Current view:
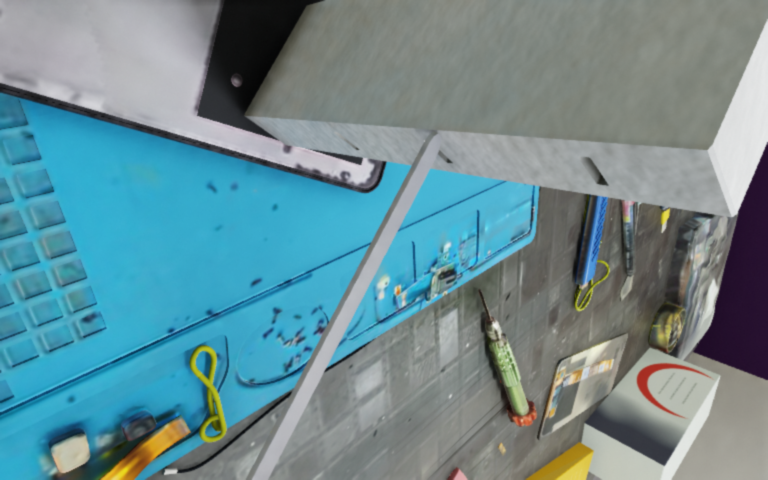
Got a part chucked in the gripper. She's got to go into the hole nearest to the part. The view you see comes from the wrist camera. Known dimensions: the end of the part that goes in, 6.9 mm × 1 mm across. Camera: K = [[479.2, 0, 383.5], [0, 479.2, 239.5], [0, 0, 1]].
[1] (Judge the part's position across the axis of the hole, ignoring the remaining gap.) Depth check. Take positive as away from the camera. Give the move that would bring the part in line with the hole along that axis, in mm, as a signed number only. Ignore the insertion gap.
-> +9
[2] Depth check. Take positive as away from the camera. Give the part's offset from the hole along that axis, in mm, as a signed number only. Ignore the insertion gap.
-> -9
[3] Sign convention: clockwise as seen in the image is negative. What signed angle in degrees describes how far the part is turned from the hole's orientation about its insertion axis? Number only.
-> -31
